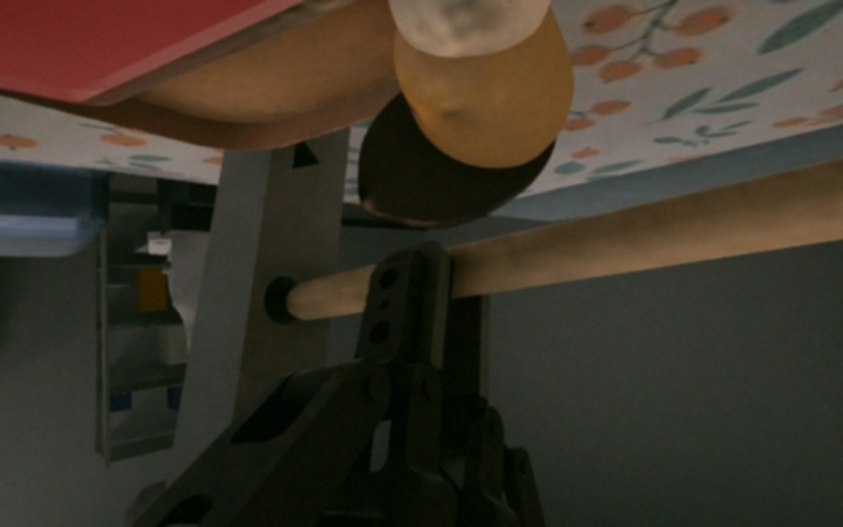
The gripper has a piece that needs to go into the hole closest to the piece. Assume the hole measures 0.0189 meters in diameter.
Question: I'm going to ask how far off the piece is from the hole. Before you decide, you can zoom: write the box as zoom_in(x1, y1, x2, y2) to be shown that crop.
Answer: zoom_in(240, 210, 410, 380)
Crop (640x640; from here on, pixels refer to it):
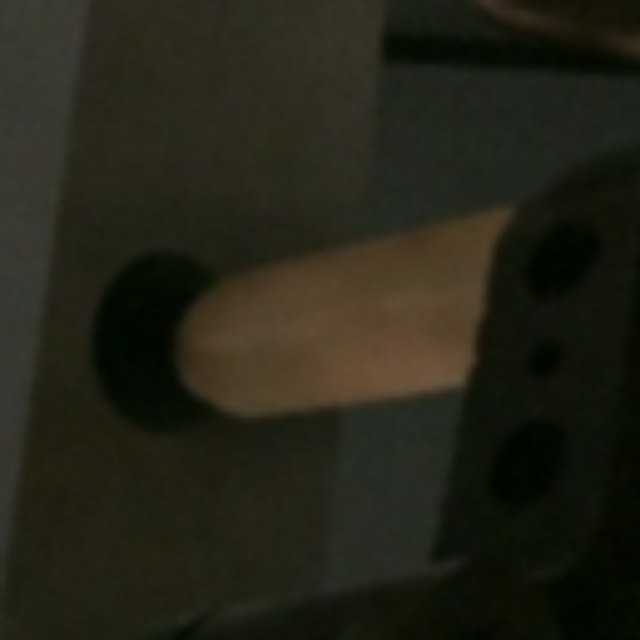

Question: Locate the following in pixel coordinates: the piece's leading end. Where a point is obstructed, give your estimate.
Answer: x=213, y=352

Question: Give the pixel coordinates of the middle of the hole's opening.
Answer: x=170, y=343

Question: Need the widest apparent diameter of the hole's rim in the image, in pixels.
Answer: 186

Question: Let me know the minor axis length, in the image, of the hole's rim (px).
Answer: 149

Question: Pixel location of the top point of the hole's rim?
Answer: x=165, y=250

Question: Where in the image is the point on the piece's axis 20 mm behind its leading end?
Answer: x=347, y=325

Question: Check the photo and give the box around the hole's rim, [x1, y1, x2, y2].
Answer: [92, 251, 242, 436]

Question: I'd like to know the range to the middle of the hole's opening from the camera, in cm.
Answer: 19.2 cm

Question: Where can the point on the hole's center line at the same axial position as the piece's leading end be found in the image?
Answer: x=178, y=343

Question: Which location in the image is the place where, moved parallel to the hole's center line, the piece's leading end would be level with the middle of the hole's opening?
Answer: x=206, y=352

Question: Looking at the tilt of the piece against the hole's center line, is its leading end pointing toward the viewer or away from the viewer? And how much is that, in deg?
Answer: 1° away

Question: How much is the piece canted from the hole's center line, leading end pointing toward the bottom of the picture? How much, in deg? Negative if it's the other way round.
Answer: 5

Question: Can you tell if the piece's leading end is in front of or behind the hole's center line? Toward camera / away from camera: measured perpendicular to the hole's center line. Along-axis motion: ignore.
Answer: Behind
